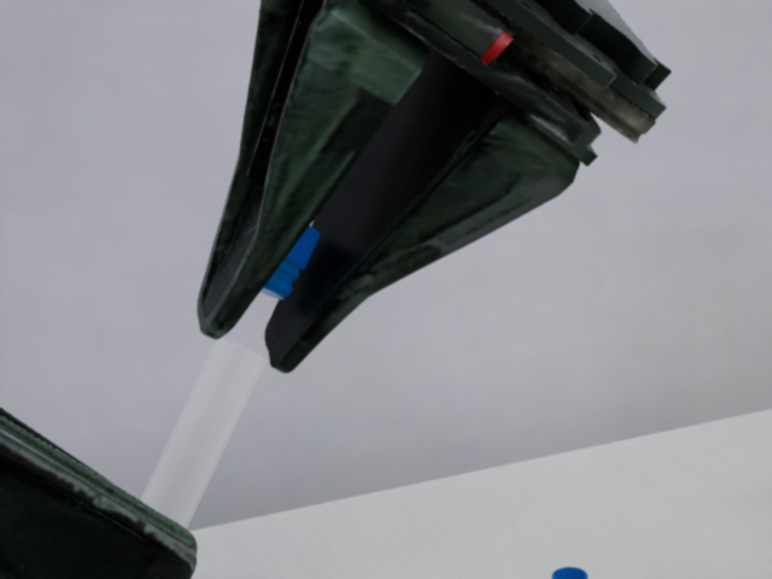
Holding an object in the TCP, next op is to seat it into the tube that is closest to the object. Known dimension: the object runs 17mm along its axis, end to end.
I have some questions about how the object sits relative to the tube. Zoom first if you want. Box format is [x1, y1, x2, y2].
[190, 260, 320, 390]
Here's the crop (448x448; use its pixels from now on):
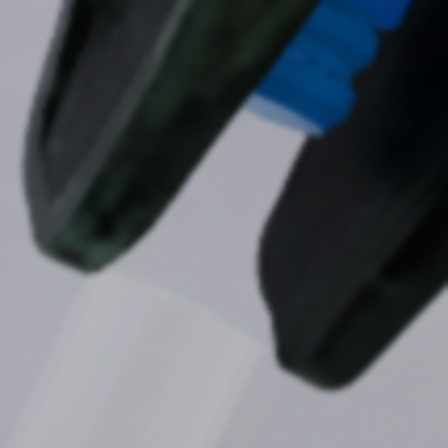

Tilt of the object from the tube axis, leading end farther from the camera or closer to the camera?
Closer

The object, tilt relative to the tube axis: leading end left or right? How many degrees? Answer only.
Right, 2°

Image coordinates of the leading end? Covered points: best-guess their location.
(258, 106)

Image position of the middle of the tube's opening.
(181, 298)

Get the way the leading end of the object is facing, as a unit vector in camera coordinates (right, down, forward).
[-0.38, 0.91, -0.18]

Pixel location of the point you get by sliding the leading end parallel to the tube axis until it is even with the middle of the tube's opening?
(169, 294)
